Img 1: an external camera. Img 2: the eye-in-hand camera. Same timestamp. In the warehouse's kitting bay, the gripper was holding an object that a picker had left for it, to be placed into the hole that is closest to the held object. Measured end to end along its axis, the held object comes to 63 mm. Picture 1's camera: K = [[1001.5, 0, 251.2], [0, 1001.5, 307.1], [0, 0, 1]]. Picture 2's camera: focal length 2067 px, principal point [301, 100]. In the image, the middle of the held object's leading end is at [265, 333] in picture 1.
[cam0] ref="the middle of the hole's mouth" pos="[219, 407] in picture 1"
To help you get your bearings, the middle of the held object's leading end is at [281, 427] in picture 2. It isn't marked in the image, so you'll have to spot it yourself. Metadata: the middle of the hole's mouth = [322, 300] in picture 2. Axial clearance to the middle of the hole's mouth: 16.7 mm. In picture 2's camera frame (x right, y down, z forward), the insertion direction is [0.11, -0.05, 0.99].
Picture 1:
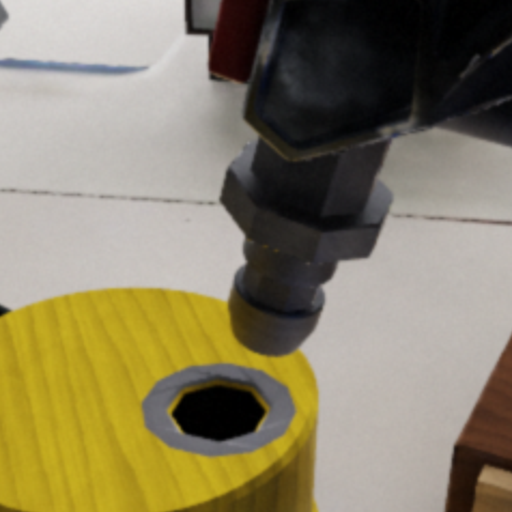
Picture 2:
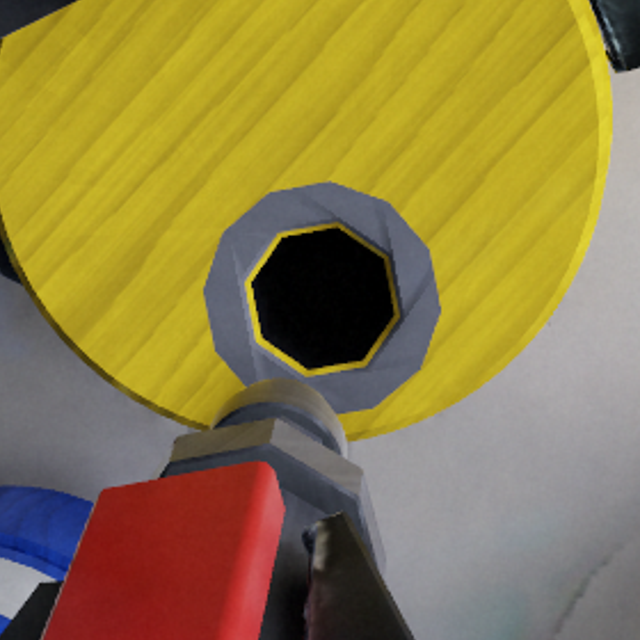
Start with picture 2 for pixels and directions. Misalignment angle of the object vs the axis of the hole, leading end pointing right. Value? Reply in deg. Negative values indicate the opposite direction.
-1
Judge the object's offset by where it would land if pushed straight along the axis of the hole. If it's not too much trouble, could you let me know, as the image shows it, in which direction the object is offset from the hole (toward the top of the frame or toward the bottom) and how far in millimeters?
Toward the bottom of the frame, 8.7 mm
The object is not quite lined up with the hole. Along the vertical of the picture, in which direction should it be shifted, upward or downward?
Upward
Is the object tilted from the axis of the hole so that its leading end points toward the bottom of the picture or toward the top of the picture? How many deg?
14 degrees up
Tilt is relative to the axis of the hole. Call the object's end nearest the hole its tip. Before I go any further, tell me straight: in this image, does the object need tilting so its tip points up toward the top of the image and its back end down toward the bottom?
No
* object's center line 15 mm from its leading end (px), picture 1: [293, 242]
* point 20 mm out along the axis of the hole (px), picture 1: [217, 289]
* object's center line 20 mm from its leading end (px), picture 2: [255, 539]
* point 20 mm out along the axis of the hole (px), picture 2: [297, 334]
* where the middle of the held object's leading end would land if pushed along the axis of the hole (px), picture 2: [303, 390]
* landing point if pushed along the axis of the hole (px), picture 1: [264, 433]
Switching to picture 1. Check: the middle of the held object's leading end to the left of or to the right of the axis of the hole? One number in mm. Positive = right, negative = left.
6.5
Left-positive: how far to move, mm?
6.5 mm
